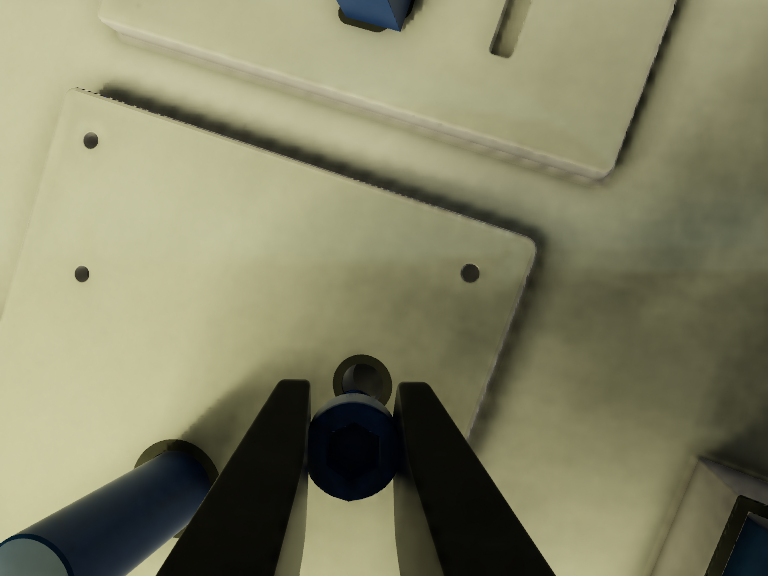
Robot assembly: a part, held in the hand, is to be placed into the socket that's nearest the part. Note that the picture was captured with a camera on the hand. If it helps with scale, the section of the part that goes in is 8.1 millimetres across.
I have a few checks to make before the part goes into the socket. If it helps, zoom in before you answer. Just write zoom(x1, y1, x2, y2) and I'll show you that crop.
zoom(240, 300, 460, 520)
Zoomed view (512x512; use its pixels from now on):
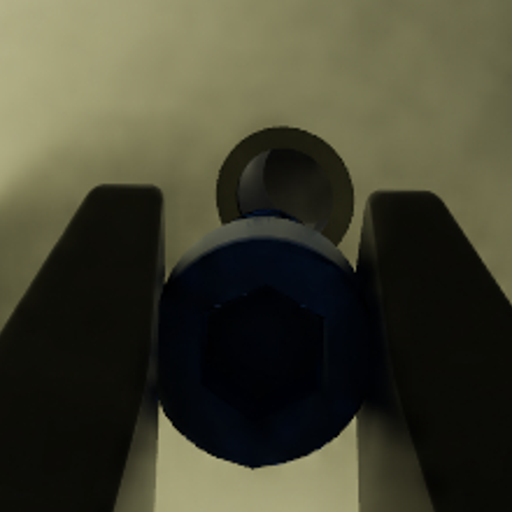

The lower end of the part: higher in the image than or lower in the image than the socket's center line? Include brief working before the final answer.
Leading end at [265, 260], socket at [284, 197]
Gap along the axis ≈ 15.8 mm
Pushed straight in, it lands at [309, 217]
Its miss has a component of 18.5 px toward the bottom of the picture
Scale that way ≈ 11.21 px/mm
Offset = 18.5 / 11.21 = 1.7 mm
Answer: Lower

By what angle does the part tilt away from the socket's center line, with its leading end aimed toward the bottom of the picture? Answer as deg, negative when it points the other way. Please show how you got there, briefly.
Leading end at [265, 260]
20 mm back along its center line: [263, 318]
If it were straight, that would be at [186, 340]
The difference has a component of 22.7 px toward the top of the picture
At about 16.12 px/mm, that's 22.7 / 16.12 = 1.4 mm
Its tail end leans asin(1.4 / 20) = 4° that way, so its leading end points toward the bottom of the picture
Answer: 4

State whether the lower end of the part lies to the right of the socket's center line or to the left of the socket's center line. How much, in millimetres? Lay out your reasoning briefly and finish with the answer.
Leading end at [265, 260], socket at [284, 197]
Gap along the axis ≈ 15.8 mm
Pushed straight in, it lands at [309, 217]
Its miss has a component of 24.9 px to the right
Scale that way ≈ 11.01 px/mm
Offset = 24.9 / 11.01 = 2.3 mm
Answer: 2.3 mm right

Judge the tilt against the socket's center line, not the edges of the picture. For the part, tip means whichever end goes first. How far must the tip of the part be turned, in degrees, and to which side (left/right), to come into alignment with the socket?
14 degrees, right

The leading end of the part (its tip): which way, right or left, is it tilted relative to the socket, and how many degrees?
Left, 14°

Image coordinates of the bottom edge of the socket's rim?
[284, 247]

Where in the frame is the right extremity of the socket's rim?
[333, 199]

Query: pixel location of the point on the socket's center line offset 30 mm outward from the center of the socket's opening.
[180, 286]

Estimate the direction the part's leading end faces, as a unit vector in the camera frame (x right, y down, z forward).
[-0.05, 0.04, 1.00]
